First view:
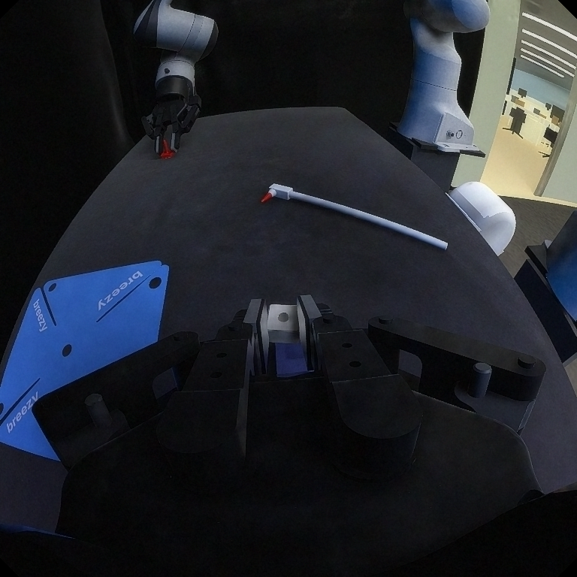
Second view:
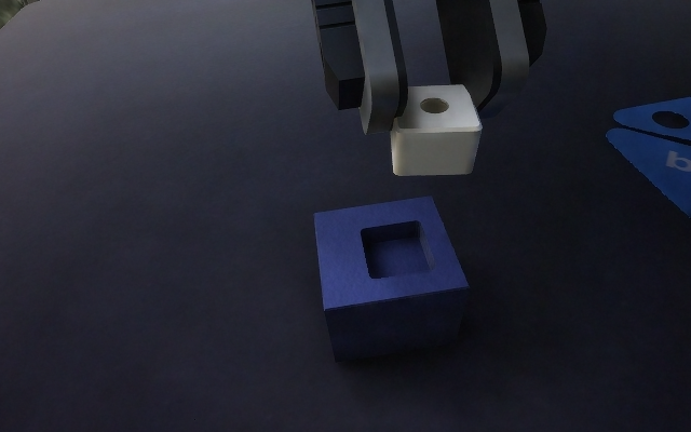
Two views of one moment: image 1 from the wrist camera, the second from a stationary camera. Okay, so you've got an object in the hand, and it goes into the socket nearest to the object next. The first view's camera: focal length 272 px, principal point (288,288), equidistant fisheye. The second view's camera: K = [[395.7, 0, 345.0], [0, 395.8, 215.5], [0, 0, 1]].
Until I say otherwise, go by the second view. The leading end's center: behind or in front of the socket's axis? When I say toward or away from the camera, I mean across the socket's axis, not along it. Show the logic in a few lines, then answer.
The second view: leading end at (428,152), socket at (396,248)
The first view: leading end at (284,330), socket at (298,346)
Let g be the gap along the axis, d the offset away from the second view's camera, and s the offset to the right in the second view
s ≈ 6.3 mm
In the second view it looks 21.8 mm out along the axis: 0.63 g + 0.78 d - 0.04 s = 21.8
In the first view it looks 8.5 mm out along the axis: 0.47 g - 0.87 d + 0.16 s = 8.5
Solving: g = 27.4 mm, d = 6.2 mm
Answer: behind
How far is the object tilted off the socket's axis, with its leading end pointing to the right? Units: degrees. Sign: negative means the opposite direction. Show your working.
Leading end at (428,152)
10 mm back along its center line: (433,114)
If it were straight, that would be at (432,113)
The difference has a component of 1.0 px to the right
At about 4.93 px/mm, that's 1.0 / 4.93 = 0.2 mm
Its tail end leans asin(0.2 / 10) = 1° that way, so its leading end points to the left
Answer: -1
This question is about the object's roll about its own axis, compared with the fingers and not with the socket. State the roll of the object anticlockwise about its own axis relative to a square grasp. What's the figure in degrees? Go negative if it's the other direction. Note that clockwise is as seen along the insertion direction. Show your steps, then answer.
Across its leading end, its midline runs from (391,153) to (466,151)
Square in the fingers, that would run from (392,157) to (464,147)
So it's rolled about 9° clockwise
Answer: -9
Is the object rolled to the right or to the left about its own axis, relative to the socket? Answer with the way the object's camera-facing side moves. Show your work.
Across its leading end, its midline runs from (391,153) to (466,151)
Matched to the socket, that would run from (392,157) to (464,147)
So it's rolled about 9° to the left
Answer: left
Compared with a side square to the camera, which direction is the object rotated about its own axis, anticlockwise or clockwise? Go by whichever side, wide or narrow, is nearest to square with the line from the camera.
anticlockwise
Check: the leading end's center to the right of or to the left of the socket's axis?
right
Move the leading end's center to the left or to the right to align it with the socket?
left
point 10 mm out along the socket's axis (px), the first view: (298,338)
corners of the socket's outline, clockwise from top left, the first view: (283,335), (310,333), (313,357), (285,359)
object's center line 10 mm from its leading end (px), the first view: (283,319)
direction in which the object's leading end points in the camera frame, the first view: [0.04, 0.66, 0.75]
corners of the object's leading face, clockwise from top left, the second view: (389,131), (459,129), (473,176), (393,178)
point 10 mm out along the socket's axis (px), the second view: (397,222)
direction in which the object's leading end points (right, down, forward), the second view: [0.06, 0.67, 0.74]
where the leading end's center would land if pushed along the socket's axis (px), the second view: (421,232)
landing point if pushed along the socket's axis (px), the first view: (286,352)
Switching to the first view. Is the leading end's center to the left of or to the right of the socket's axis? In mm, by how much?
left, 7.6 mm
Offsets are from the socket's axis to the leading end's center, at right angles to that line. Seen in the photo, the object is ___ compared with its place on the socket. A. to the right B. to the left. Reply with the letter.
B
